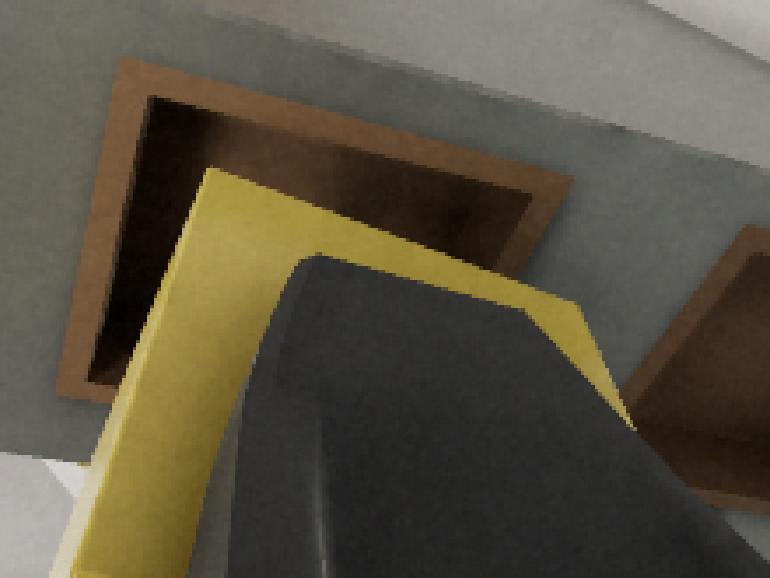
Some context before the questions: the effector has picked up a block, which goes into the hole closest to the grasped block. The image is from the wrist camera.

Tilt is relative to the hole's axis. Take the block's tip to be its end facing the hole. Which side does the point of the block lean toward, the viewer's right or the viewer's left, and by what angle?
The viewer's right, 3°
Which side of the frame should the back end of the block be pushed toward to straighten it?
Right
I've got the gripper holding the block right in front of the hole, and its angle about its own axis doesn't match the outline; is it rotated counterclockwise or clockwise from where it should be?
It's rotated 5° clockwise from where it should be.
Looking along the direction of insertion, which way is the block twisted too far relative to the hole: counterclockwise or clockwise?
clockwise
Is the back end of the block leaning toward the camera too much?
Yes
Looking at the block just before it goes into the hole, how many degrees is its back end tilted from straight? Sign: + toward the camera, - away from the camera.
+5°
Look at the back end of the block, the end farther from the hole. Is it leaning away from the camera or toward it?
Toward it
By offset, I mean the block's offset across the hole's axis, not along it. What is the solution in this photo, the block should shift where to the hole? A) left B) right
A
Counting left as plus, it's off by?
-3.1 mm
